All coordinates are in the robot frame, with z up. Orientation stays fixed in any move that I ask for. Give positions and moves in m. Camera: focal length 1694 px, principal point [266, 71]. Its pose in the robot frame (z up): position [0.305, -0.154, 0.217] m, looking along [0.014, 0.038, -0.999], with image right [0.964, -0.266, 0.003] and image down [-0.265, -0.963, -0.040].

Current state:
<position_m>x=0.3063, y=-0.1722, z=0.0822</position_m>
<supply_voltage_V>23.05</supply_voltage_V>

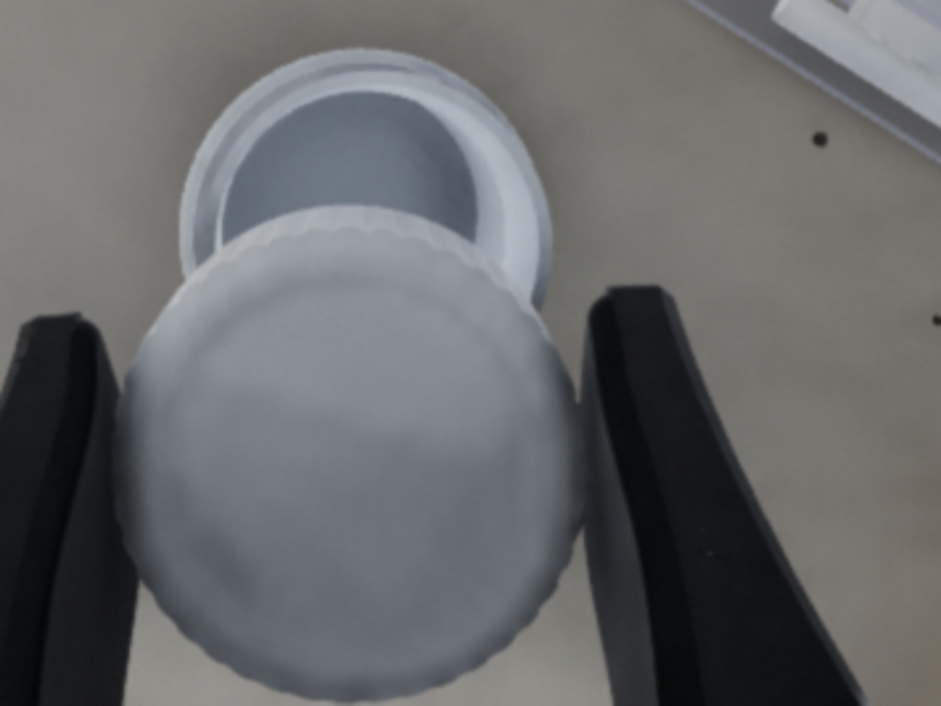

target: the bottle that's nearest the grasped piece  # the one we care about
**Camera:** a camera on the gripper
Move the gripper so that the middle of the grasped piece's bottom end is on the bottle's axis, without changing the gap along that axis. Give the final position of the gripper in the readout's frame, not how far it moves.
x=0.3125, y=-0.1595, z=0.0822
